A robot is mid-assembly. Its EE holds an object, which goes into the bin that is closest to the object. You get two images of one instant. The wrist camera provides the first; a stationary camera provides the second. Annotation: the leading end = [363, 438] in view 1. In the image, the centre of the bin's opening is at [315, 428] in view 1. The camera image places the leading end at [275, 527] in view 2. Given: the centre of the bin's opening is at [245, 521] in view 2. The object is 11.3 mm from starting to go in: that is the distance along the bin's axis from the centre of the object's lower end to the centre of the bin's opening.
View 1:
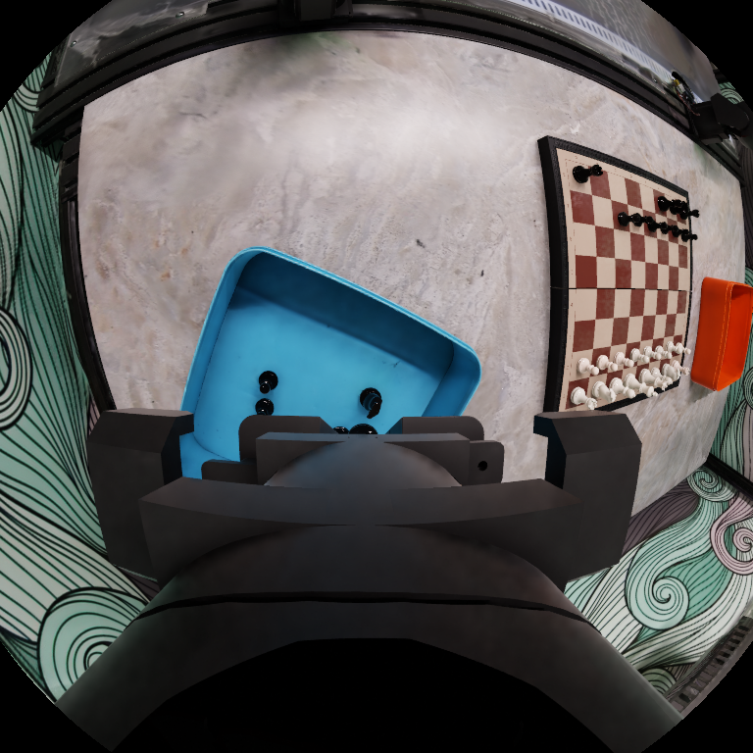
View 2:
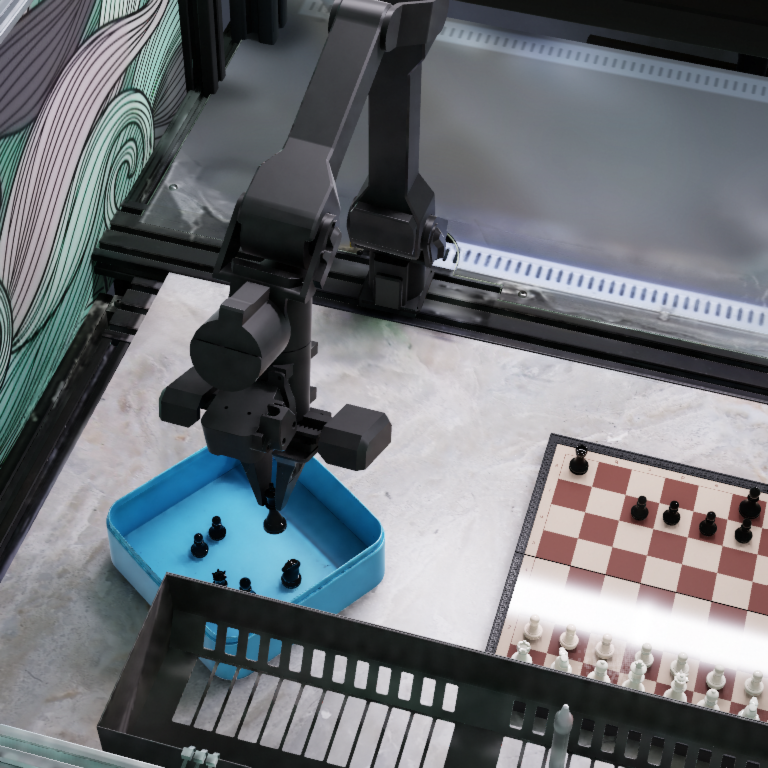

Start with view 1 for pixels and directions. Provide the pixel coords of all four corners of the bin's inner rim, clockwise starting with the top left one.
[239, 238], [491, 361], [373, 546], [168, 479]
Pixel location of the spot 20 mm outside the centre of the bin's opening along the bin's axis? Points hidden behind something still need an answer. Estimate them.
[314, 444]
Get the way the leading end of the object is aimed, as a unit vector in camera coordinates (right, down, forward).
[-0.03, -0.16, 0.99]
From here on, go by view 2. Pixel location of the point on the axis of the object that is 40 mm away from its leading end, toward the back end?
[271, 490]
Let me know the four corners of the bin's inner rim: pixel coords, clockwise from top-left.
[98, 512], [264, 411], [392, 531], [223, 646]
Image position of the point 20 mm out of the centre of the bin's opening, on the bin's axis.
[244, 507]
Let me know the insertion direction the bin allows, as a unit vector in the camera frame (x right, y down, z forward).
[-0.02, 0.67, 0.74]
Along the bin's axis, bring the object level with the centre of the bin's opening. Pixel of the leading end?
[275, 535]
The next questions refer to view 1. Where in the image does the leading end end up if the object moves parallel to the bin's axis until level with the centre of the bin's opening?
[360, 429]
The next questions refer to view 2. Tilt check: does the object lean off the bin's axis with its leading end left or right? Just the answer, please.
right
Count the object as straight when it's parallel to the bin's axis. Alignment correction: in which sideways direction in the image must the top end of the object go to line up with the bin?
Right
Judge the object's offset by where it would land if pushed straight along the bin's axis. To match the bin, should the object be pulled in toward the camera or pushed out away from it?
Pushed out
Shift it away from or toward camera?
Away
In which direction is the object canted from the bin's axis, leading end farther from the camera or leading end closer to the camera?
closer
